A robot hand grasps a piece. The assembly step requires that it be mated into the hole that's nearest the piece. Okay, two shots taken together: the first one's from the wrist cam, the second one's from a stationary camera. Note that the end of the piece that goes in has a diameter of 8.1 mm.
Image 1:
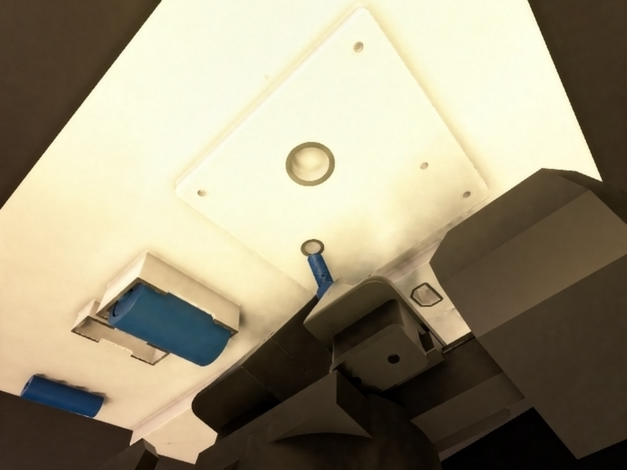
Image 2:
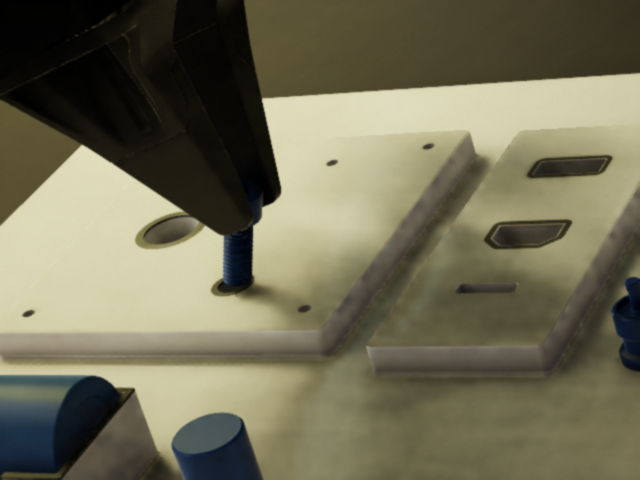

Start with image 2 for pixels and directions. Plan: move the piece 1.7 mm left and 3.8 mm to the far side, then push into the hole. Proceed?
No. Tilt the piece's back end 16.3 deg left and 8.2 deg to the far side, pivoting on its leading end. Then make that move, and slide it straight in.
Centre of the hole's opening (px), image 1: (312, 248)
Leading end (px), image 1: (314, 257)
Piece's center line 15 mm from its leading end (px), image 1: (324, 280)
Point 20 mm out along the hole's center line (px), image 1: (316, 275)
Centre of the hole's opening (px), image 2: (232, 284)
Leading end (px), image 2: (237, 279)
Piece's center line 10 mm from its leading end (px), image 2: (238, 248)
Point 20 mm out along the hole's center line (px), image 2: (211, 222)
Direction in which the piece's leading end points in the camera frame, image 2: [-0.03, 0.85, 0.53]
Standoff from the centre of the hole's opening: 2.8 mm
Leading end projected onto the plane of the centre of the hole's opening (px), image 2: (240, 287)
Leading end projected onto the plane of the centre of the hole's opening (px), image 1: (314, 253)
